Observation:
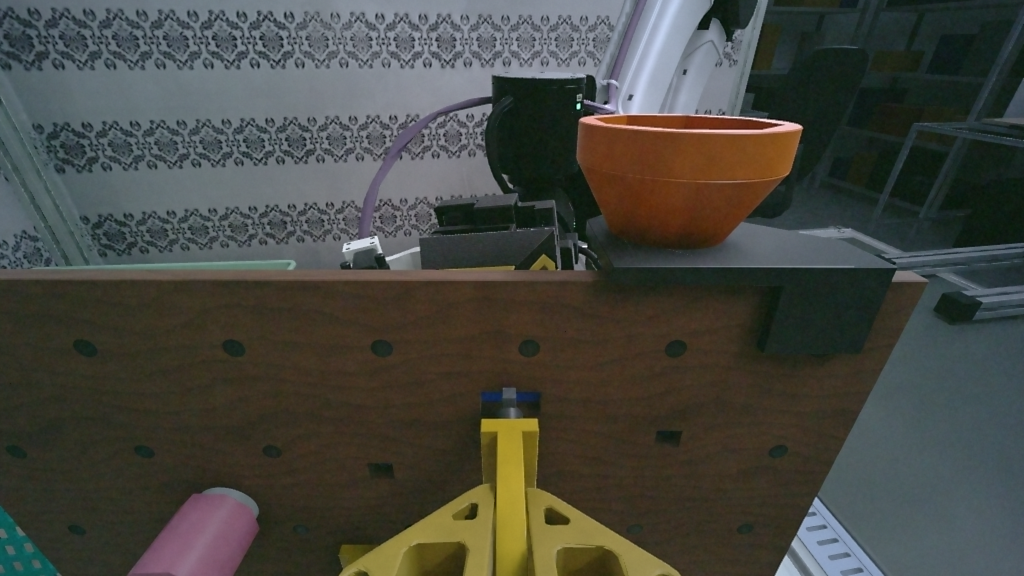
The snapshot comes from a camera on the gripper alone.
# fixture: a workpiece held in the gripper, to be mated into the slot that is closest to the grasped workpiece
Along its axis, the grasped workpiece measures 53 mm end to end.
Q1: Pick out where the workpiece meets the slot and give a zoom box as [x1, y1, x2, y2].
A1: [390, 290, 660, 560]
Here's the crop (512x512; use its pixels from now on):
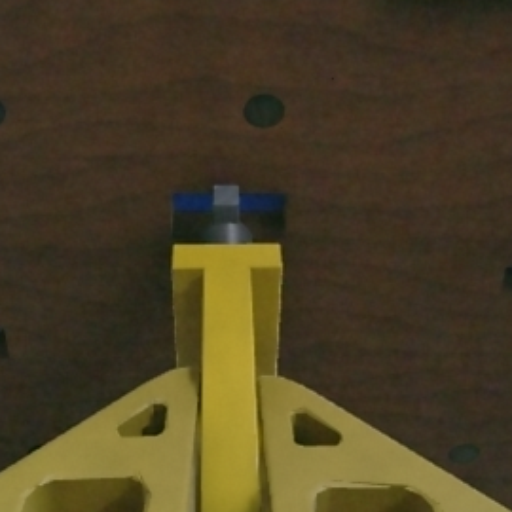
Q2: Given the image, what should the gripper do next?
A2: Swing the workpiece's back end 3° toward the viewer, pivoting on its leading end. Then push it straight in.
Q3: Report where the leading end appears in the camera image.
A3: (225, 221)
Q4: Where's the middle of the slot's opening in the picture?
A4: (228, 216)
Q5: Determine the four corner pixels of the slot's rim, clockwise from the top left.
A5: (170, 194), (287, 194), (285, 237), (172, 237)
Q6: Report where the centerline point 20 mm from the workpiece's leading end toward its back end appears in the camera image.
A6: (226, 336)
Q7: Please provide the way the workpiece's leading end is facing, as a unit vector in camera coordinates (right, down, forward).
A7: [-0.02, -0.52, 0.85]
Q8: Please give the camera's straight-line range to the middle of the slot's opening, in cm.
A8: 13.1 cm
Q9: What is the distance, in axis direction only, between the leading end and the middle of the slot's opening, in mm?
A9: 1
